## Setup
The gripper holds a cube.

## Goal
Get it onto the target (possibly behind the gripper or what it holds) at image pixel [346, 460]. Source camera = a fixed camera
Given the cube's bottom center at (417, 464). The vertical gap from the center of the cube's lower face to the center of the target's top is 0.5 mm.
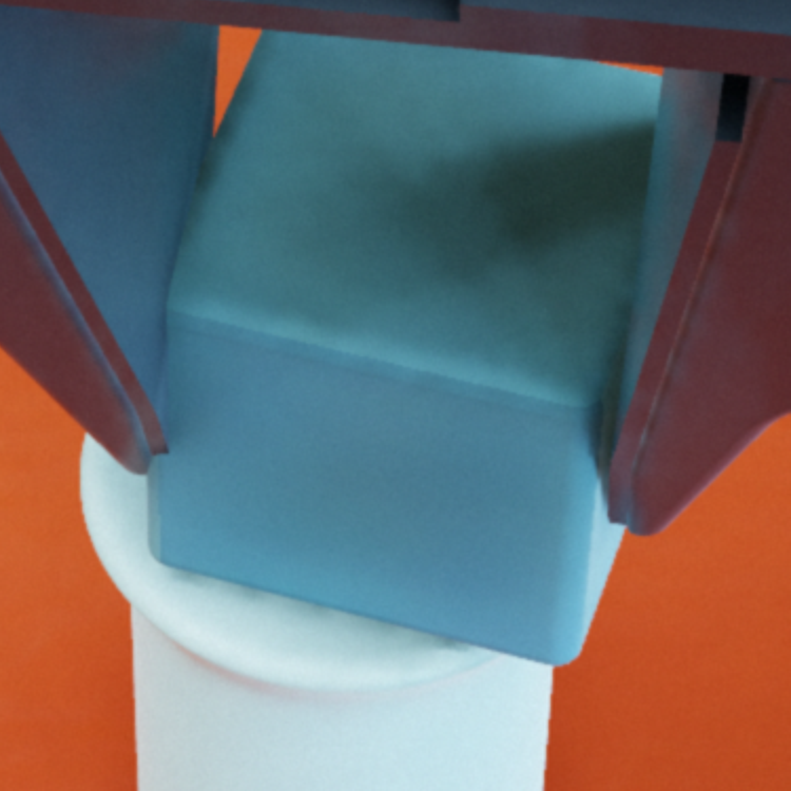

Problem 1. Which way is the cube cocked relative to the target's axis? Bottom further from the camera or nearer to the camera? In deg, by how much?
Nearer, 1 deg
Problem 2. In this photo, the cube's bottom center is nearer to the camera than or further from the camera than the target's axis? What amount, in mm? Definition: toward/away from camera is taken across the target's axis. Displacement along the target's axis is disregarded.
Nearer, 0.5 mm
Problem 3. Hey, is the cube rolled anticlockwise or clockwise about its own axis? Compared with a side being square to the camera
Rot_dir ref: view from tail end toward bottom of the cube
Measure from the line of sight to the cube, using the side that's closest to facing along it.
Clockwise
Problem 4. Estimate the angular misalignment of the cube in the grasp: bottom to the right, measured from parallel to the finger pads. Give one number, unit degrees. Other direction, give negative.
0
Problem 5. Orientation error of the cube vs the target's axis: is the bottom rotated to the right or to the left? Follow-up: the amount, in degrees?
0 deg
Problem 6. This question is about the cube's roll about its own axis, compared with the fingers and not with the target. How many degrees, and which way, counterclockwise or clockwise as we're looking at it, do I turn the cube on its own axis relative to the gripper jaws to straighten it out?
9 degrees counterclockwise
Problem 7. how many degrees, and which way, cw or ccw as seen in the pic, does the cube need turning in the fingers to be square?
9° ccw
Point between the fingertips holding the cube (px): (382, 388)
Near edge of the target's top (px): (336, 678)
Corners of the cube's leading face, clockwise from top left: (272, 262), (690, 360), (573, 682), (140, 569)
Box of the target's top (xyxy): [79, 256, 615, 677]
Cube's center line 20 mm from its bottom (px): (429, 224)
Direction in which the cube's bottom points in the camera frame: [0.13, 0.60, 0.79]
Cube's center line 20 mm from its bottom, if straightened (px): (428, 230)
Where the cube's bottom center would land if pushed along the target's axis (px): (417, 470)
